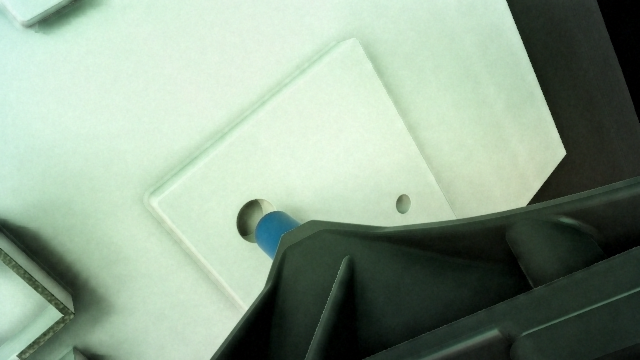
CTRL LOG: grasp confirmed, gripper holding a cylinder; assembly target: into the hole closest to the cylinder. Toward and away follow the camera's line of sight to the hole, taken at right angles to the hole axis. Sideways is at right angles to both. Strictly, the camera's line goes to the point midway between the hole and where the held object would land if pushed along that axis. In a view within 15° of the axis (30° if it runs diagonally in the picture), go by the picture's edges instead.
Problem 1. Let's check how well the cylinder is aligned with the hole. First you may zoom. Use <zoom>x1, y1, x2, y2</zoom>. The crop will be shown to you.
<zoom>200, 170, 310, 280</zoom>
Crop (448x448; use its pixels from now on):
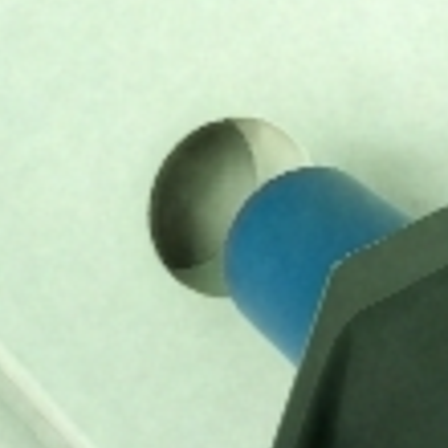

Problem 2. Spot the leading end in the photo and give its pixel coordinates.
(305, 251)

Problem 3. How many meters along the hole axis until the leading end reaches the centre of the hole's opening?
0.0091 m

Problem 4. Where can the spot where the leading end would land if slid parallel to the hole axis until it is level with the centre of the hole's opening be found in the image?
(263, 234)

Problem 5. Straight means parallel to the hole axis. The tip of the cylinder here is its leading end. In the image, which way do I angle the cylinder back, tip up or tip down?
Tip down

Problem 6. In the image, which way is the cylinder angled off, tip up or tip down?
Tip up

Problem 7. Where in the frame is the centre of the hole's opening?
(235, 207)

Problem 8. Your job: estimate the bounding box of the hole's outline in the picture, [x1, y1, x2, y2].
[150, 118, 316, 297]

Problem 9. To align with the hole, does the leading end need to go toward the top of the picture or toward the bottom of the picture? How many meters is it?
up, 0.0014 m

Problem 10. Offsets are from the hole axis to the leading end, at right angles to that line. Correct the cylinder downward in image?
No

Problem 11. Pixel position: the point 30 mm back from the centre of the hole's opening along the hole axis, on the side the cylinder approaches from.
(389, 265)

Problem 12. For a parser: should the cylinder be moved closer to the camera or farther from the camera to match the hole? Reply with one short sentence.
It should be moved closer to the camera.

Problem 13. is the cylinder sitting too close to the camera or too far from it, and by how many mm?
too far from the camera, 3.7 mm
